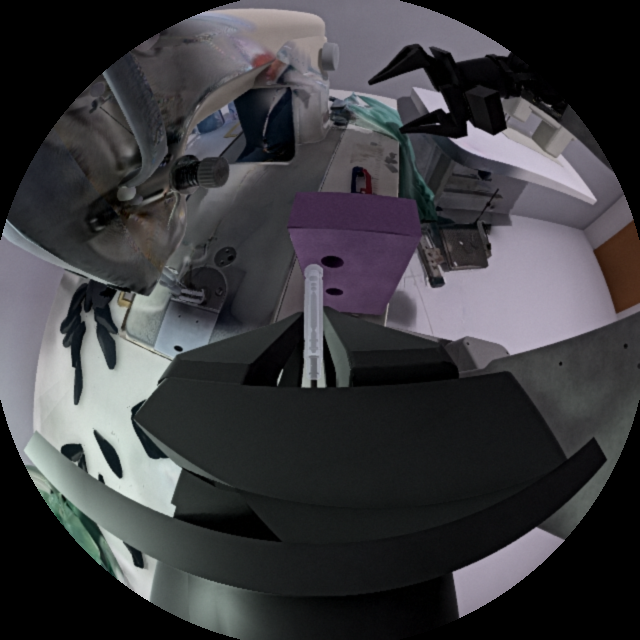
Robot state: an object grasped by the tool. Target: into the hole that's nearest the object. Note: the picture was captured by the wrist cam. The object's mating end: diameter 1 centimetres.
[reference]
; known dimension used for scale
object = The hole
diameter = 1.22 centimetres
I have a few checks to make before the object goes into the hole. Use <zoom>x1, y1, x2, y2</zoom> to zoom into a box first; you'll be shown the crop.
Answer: <zoom>260, 230, 360, 330</zoom>
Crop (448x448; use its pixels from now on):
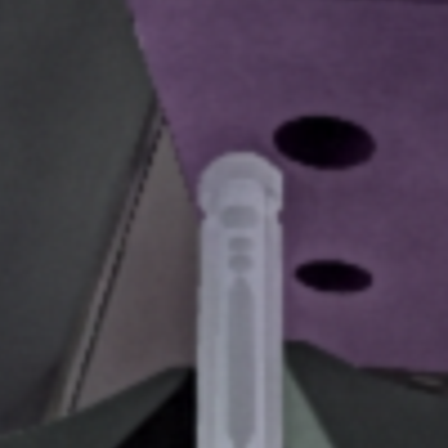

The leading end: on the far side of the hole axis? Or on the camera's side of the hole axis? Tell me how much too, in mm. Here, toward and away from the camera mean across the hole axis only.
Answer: far side, 5.4 mm

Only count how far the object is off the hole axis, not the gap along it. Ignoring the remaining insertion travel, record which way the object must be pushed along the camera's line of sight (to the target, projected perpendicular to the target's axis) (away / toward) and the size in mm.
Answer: Toward, 5.4 mm

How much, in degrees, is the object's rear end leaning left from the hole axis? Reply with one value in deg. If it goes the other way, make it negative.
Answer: -7

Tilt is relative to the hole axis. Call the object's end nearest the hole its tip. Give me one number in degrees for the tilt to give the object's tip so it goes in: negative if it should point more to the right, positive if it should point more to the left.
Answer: -7°

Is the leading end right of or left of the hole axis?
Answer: left

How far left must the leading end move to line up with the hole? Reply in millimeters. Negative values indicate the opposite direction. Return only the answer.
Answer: -9.5

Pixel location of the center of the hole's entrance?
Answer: (324, 143)

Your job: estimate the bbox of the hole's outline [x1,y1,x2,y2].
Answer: [273, 115, 375, 169]

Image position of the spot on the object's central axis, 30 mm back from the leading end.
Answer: (240, 401)

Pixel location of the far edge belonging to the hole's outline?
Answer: (319, 168)

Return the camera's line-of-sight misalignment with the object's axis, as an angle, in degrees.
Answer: 59°

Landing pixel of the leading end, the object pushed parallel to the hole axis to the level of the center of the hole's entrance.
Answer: (242, 156)

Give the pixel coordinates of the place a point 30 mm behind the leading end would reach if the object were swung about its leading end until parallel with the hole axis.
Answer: (208, 401)
